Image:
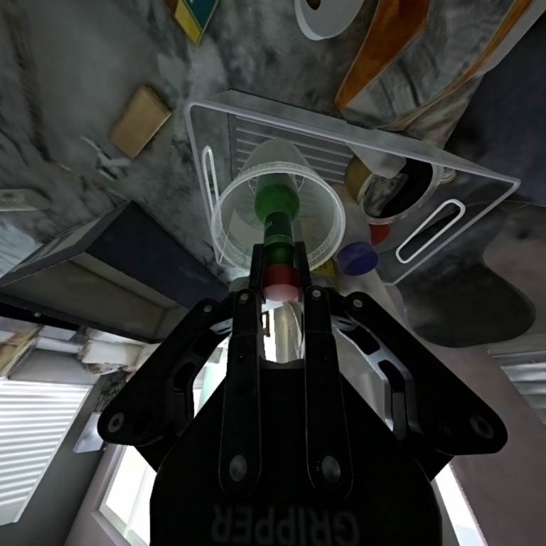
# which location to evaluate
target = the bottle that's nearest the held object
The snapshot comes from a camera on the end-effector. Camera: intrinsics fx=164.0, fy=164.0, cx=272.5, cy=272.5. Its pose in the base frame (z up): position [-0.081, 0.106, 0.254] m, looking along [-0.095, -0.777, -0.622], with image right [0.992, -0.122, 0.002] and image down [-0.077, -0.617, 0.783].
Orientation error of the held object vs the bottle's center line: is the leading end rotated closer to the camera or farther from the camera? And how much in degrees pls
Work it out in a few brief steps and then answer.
If it were straight, the held object would be seen about 52° from end-on
It's seen about 54° from end-on
Its back end leans 54 - 52 = 2° farther from the camera, so its leading end points closer to the camera
Final answer: closer, 2°
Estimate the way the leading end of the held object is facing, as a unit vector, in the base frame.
[0.00, 0.03, -1.00]
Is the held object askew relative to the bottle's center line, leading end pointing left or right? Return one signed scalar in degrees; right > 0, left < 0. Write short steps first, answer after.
Leading end at (280, 274)
10 mm back along its center line: (280, 287)
If it were straight, that would be at (280, 287)
The difference has a component of 0.0 px left
At about 1.6 px/mm, that's 0.0 / 1.6 = 0.0 mm
Its back end leans asin(0.0 / 10) = 0° that way
Final answer: 0
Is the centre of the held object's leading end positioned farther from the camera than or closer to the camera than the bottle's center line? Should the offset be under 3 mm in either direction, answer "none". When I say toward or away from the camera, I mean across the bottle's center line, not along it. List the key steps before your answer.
Leading end at (280, 274), bottle at (279, 271)
Gap along the axis ≈ 5.4 mm
Pushed straight on, it lands at (279, 268)
Its miss has a component of 3.5 px closer to the camera
Scale that way ≈ 0.91 px/mm
Offset = 3.5 / 0.91 = 3.8 mm
Final answer: closer
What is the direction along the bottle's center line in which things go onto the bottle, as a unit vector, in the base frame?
[0.00, 0.00, -1.00]
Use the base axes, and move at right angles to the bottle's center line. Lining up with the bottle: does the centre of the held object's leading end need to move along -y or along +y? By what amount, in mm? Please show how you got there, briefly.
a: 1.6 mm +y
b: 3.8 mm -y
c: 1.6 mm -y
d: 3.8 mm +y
Move right ≈ -0.1 mm, along [1.00, -0.07, 0.00]
Move farther from the camera ≈ 3.8 mm, along [-0.07, -1.00, 0.00]
y: -0.1 × -0.07 + 3.8 × -1.0 = -3.8 mm
Final answer: b
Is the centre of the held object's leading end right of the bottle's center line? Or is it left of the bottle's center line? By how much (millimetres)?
right, 0.1 mm
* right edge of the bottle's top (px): (294, 271)
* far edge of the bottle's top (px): (280, 280)
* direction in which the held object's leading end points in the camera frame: [0.00, -0.80, 0.60]
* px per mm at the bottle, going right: 1.4
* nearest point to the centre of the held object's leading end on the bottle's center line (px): (280, 278)
